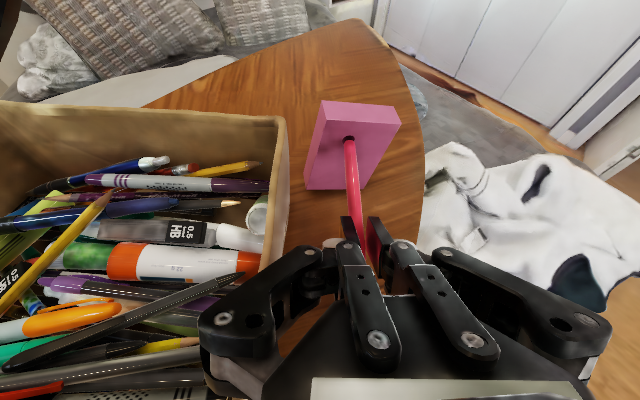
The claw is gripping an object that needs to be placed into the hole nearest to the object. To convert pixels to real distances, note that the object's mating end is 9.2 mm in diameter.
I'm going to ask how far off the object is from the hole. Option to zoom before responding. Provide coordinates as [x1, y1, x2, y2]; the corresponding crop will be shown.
[300, 100, 400, 200]
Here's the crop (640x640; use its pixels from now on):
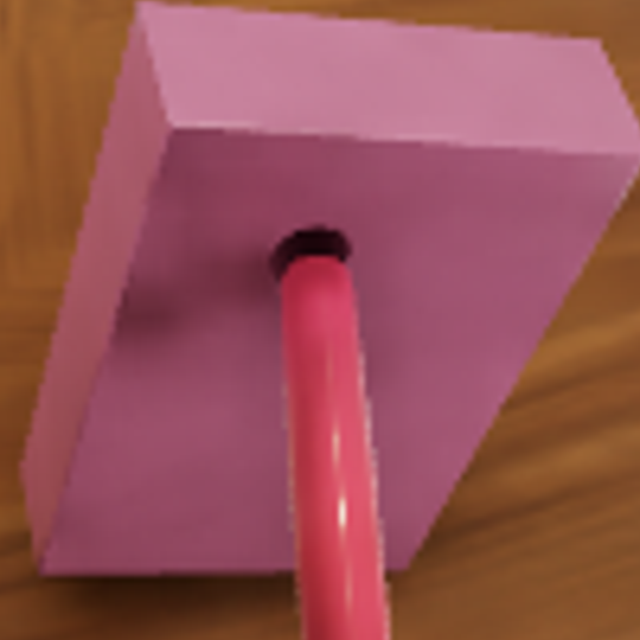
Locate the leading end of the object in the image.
(315, 271)
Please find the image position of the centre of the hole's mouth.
(309, 256)
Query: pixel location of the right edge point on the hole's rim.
(349, 243)
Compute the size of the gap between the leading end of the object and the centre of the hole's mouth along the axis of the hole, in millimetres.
2.5
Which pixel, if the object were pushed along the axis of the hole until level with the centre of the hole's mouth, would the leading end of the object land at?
(310, 256)
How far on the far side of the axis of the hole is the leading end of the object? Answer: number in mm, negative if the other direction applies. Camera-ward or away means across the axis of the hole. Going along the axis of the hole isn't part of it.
0.1
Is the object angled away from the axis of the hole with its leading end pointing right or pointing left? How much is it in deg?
9° right
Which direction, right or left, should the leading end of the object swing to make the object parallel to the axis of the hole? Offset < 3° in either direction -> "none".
Left
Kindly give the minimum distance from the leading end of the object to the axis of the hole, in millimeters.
0.1
